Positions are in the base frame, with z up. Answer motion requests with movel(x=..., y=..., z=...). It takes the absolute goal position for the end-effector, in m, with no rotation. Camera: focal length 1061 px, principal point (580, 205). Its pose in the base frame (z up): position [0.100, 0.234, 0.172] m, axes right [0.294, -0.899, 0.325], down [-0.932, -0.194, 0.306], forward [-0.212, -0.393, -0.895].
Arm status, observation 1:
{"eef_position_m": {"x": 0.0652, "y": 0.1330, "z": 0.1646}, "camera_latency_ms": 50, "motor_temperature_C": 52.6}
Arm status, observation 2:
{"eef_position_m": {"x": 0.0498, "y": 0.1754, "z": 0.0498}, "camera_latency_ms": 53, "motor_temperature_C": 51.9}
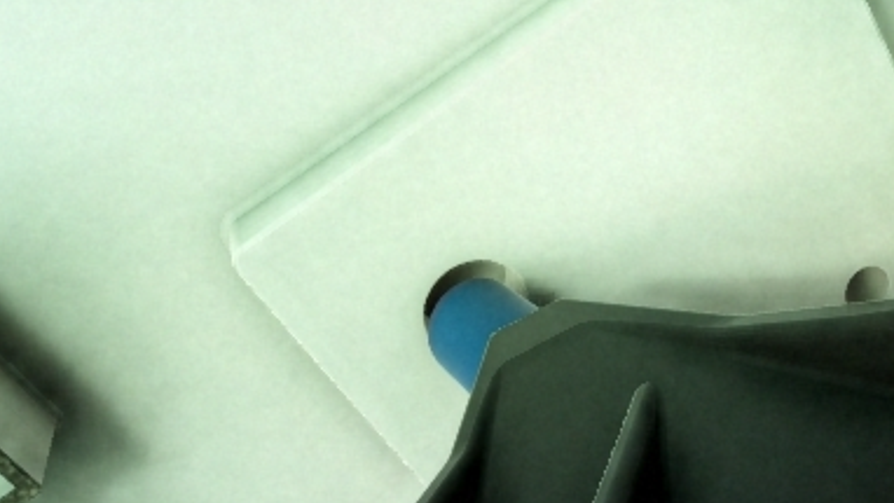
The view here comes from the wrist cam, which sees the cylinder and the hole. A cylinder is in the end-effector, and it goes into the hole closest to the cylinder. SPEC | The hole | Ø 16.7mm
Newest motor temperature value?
51.9 C
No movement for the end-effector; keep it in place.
movel(x=0.0498, y=0.1754, z=0.0498)
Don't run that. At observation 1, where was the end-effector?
{"x": 0.0652, "y": 0.1330, "z": 0.1646}
